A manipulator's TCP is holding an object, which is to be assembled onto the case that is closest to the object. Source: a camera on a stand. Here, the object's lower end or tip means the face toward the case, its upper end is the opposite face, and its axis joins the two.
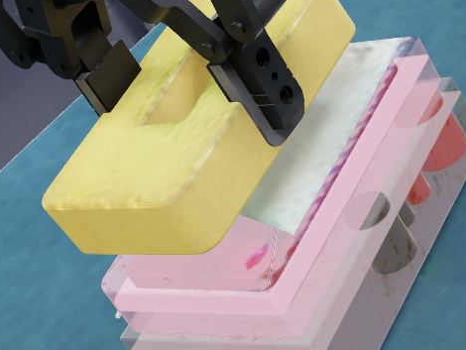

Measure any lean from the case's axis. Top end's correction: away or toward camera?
toward
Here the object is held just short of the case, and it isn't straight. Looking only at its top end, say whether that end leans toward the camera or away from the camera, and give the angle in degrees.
Away from the camera, 2.1°
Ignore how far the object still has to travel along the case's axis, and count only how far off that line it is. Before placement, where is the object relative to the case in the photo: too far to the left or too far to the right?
It's too far to the left.
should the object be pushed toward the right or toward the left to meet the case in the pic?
toward the right
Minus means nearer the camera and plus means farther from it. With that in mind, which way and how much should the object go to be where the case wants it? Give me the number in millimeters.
-2.6 mm
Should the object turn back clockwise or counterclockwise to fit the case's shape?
counterclockwise
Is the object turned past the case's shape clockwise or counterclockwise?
clockwise
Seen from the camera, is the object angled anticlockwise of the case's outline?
No
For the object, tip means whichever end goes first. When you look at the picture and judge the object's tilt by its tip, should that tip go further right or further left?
The tip should go further left.
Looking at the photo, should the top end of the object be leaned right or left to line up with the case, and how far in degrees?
Right, 3.9°
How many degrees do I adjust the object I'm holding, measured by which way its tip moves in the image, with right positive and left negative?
-3.9°
